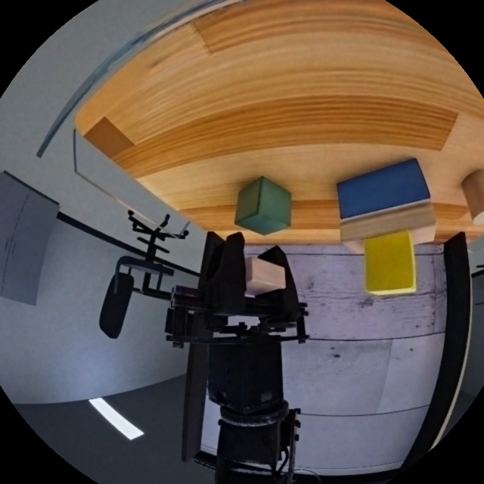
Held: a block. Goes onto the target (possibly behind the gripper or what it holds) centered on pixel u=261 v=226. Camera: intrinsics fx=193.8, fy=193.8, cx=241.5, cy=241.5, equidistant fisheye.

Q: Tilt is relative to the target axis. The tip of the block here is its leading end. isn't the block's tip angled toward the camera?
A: no
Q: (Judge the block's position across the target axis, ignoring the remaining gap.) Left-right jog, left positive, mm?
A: -3 mm
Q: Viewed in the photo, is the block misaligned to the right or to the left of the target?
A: Left
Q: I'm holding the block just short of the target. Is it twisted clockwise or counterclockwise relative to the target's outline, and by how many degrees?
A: Clockwise, 6 degrees.
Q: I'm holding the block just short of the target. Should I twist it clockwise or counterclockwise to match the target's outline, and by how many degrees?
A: Counterclockwise, 6 degrees.
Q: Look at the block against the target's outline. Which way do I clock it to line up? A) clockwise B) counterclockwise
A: B
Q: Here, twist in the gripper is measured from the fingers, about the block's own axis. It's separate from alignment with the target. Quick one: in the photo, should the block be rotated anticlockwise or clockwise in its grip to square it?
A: It should be rotated anticlockwise in its grip.
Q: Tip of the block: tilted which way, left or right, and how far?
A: 7° to the left
